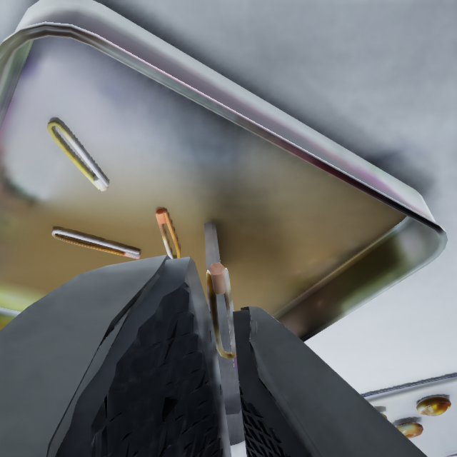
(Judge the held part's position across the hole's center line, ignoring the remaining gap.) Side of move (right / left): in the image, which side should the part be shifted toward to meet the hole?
Left

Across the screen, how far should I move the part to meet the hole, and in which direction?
2 mm to the left

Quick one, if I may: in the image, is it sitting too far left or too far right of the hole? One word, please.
right

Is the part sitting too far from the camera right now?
Yes
